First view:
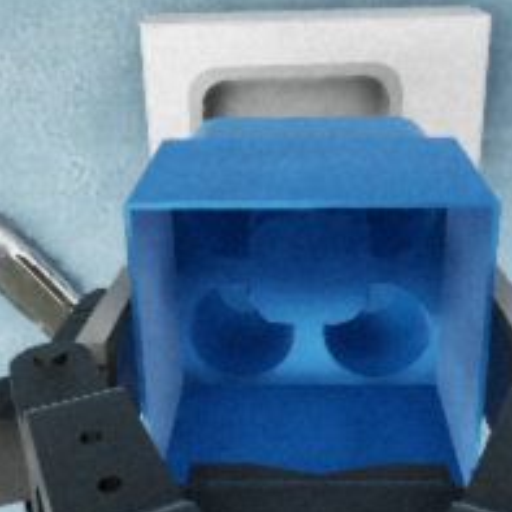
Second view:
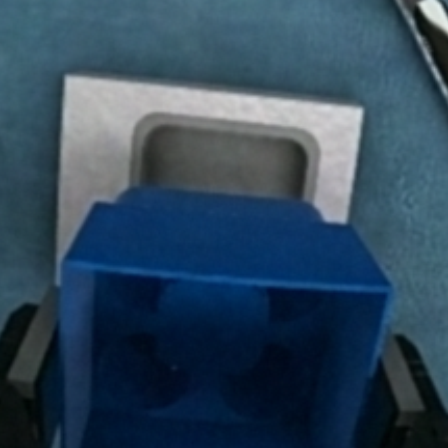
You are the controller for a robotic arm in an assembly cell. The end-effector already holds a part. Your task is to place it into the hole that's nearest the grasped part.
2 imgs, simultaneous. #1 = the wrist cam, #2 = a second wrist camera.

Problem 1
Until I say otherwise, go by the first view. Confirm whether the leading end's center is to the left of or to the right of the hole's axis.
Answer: Left
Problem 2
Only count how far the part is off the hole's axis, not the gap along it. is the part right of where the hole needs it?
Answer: no
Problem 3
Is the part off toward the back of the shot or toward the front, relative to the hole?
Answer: Toward the front
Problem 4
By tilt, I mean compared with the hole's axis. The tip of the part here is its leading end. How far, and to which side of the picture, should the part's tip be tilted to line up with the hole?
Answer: 5° to the left
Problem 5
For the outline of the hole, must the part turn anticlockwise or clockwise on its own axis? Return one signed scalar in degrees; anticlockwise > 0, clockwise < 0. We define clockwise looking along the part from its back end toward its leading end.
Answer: 0
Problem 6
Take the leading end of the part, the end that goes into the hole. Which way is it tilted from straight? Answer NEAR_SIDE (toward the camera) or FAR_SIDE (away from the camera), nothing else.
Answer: FAR_SIDE
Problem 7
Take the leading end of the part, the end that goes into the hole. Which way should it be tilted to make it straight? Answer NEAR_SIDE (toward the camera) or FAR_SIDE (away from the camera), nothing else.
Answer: NEAR_SIDE
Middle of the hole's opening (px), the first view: [297, 167]
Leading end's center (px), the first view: [307, 229]
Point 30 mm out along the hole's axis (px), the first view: [306, 202]
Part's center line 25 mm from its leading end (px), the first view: [309, 276]
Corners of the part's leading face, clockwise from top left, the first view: [184, 117], [431, 115], [420, 330], [197, 330]
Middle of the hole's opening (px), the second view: [218, 210]
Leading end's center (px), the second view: [210, 290]
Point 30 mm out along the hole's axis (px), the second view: [211, 238]
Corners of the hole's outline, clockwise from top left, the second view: [144, 121], [311, 140], [288, 293], [133, 273]
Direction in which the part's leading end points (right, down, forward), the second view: [0.01, -0.18, 0.98]
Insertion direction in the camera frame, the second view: [0.11, -0.15, 0.98]
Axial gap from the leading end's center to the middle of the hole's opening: 59.0 mm
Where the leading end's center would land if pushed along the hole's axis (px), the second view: [224, 224]
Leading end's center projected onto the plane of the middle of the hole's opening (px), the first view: [288, 152]
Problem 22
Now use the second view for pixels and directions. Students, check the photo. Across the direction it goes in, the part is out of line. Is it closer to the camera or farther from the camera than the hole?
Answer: Farther
